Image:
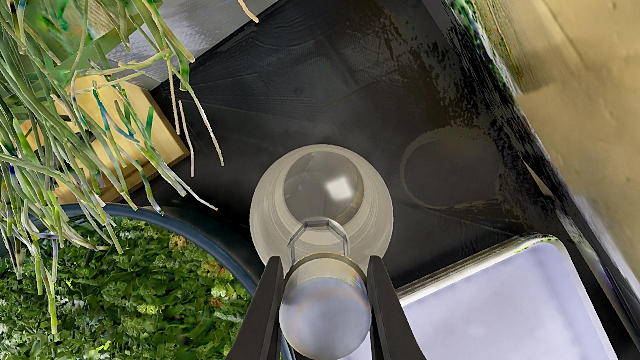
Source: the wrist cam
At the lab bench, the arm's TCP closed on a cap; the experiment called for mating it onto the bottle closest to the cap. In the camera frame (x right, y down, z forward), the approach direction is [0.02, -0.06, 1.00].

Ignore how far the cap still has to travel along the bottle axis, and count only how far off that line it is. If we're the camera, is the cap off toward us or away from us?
away from us

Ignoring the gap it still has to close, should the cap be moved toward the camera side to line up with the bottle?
Yes

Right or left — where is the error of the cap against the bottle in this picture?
Right

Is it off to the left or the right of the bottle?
right

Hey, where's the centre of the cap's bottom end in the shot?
[325, 294]

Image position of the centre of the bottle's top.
[318, 257]

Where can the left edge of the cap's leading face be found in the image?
[281, 292]

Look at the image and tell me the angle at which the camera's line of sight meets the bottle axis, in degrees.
16°

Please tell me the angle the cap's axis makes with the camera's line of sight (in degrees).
25°

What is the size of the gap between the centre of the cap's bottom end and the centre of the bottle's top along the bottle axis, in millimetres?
9.0 mm

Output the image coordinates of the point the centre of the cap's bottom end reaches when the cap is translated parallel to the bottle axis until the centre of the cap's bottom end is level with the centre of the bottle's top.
[325, 285]
